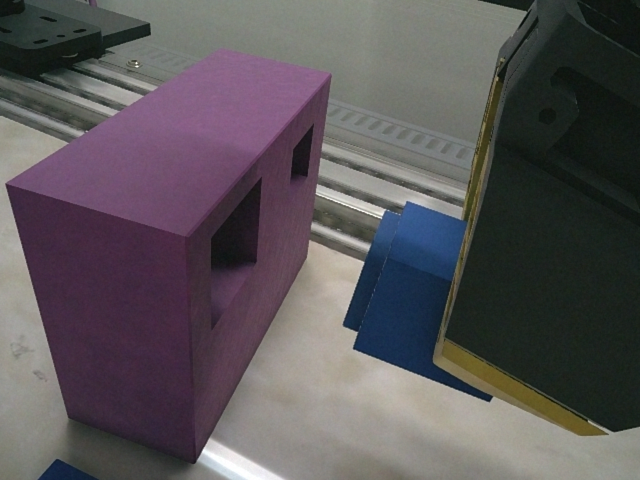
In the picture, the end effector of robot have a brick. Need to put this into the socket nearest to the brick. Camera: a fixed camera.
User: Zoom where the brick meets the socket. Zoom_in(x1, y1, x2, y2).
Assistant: zoom_in(150, 70, 500, 420)
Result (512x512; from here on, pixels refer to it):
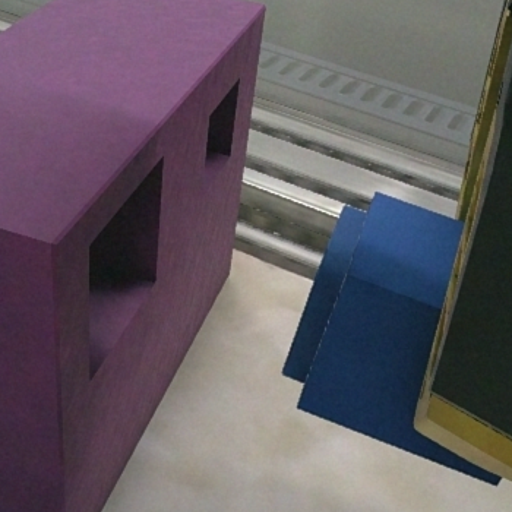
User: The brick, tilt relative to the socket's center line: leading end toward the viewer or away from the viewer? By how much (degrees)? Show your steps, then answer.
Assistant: If it were straight, the brick would be seen about 86° from end-on
It's seen about 89° from end-on
Its tail end leans 89 - 86 = 3° away from the viewer, so its leading end points toward the viewer
Final answer: Toward, 3 degrees
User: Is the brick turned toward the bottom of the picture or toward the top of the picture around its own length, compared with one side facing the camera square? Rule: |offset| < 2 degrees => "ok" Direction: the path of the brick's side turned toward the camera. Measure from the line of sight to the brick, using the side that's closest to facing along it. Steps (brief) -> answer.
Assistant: Across its leading end, its midline runs from (294, 339) to (333, 230)
Square to the camera, that would run from (288, 354) to (337, 221)
So it's rolled about 35° toward the bottom of the picture
Final answer: Down
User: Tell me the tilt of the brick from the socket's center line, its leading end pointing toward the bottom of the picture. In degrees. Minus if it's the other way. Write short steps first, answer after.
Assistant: Leading end at (313, 287)
20 mm back along its center line: (413, 325)
If it were straight, that would be at (416, 317)
The difference has a component of 8.1 px toward the bottom of the picture
At about 5.37 px/mm, that's 8.1 / 5.37 = 1.5 mm
Its tail end leans asin(1.5 / 20) = 4° that way, so its leading end points toward the top of the picture
Final answer: -4
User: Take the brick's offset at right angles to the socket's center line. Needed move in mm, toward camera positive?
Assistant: 4.1 mm
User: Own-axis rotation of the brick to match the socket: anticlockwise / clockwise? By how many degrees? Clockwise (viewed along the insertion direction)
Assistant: Anticlockwise, 4 degrees
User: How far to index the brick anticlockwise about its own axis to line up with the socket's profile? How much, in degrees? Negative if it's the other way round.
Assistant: 4
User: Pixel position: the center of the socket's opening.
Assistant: (127, 266)
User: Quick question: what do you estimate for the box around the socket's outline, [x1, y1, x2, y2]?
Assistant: [89, 154, 163, 382]
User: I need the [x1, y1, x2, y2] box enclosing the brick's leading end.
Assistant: [277, 198, 346, 382]
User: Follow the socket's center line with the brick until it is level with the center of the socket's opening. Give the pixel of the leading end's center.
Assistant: (142, 238)
